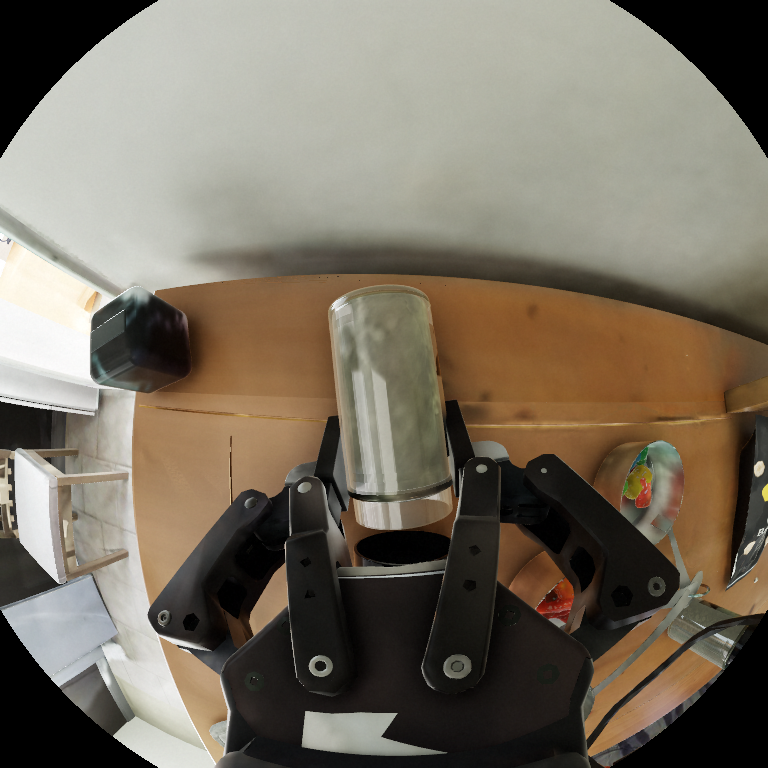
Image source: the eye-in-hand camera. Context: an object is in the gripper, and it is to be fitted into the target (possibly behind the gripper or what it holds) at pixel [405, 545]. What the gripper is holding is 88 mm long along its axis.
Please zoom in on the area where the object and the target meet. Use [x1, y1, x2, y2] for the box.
[220, 210, 610, 600]
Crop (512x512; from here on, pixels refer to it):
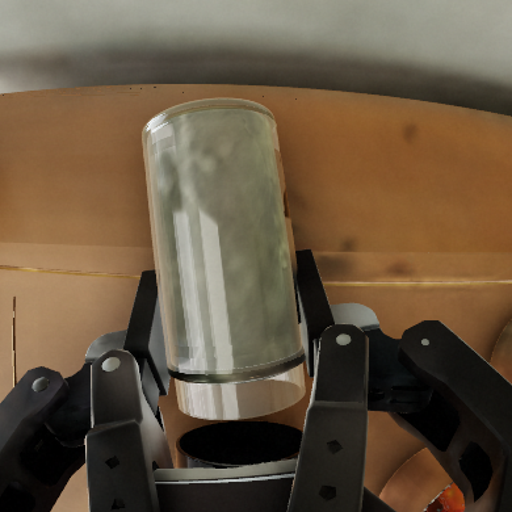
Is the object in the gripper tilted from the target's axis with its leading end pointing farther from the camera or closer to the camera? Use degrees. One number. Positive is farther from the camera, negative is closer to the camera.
3
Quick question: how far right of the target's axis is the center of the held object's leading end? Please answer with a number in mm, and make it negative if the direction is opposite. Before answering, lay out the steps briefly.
Leading end at [241, 396], target at [243, 439]
Gap along the axis ≈ 16.3 mm
Pushed straight in, it lands at [242, 443]
Its miss has a component of 0.7 px left
Scale that way ≈ 3.08 px/mm
Offset = 0.7 / 3.08 = 0.2 mm
Final answer: -0.2
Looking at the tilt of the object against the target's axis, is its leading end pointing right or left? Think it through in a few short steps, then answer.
Leading end at [241, 396]
50 mm back along its center line: [222, 239]
If it were straight, that would be at [237, 239]
The difference has a component of 15.2 px left
At about 3.2 px/mm, that's 15.2 / 3.2 = 4.7 mm
Its rear end leans asin(4.7 / 50) = 5° that way, so its leading end points right
Final answer: Right
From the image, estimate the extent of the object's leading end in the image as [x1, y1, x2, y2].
[178, 378, 305, 420]
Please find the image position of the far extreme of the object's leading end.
[241, 380]
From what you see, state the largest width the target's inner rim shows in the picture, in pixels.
128 px
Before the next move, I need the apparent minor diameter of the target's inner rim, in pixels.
43 px
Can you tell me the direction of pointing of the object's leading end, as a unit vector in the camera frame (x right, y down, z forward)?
[0.12, 0.99, -0.11]
